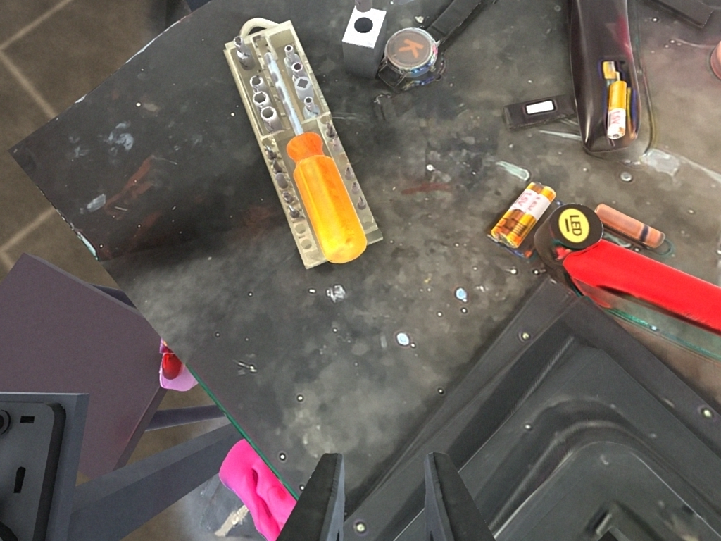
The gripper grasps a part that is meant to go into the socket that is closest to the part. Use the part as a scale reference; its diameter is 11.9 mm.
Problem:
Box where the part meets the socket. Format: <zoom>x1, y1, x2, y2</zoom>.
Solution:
<zoom>330, 0, 430, 100</zoom>
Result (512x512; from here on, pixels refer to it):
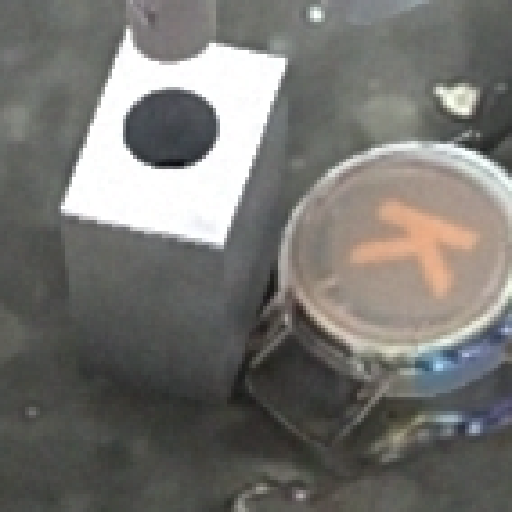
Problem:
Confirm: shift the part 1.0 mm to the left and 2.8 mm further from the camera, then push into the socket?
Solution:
No. Tilt the part's back end 3.1 degrees to the right and 9.2 degrees nearer to the camera, pivoting on its lower end. Then make that move, and push it straight in.
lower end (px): [174, 36]
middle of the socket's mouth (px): [170, 128]
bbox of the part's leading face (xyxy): [131, 7, 217, 66]
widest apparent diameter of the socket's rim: 100 px
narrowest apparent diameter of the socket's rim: 83 px
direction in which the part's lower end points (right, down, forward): [0.10, 0.38, 0.92]
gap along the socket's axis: 18.2 mm
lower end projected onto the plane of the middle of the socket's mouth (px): [178, 144]
